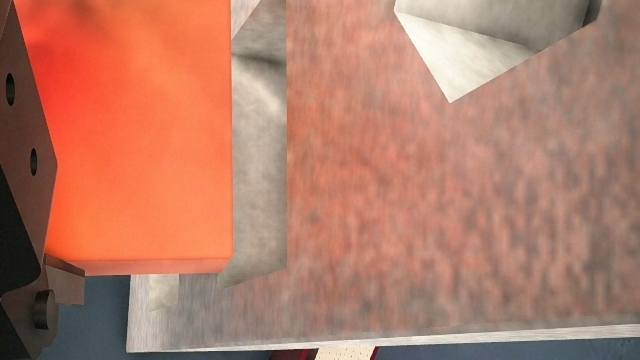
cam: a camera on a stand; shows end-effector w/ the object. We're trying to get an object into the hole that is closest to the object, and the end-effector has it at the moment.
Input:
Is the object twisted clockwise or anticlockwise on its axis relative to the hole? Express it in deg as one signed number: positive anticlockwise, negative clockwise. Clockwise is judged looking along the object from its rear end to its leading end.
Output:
-3
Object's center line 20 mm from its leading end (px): [126, 121]
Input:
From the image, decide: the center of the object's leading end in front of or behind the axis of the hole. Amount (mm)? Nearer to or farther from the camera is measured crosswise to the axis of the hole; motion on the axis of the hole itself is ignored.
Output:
In front, 3.9 mm
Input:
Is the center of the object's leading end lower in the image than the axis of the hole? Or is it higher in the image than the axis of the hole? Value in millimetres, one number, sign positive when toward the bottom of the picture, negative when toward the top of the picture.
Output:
-2.4
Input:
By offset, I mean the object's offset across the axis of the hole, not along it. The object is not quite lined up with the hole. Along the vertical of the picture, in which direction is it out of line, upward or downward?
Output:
Upward
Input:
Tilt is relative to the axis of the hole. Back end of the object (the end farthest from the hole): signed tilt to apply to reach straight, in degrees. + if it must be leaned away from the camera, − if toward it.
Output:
-13°
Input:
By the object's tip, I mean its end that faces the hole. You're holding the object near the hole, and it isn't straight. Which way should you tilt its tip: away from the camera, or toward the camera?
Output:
away
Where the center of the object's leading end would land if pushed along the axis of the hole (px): [256, 128]
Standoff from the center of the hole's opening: 6.2 mm
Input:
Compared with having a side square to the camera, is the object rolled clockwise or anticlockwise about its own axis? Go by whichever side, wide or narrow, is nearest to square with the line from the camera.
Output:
Anticlockwise
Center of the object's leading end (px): [228, 124]
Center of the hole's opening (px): [249, 138]
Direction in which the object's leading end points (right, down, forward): [0.98, 0.01, 0.22]
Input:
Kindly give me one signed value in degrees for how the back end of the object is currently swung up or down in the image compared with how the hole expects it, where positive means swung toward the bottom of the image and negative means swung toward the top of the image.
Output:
+7°
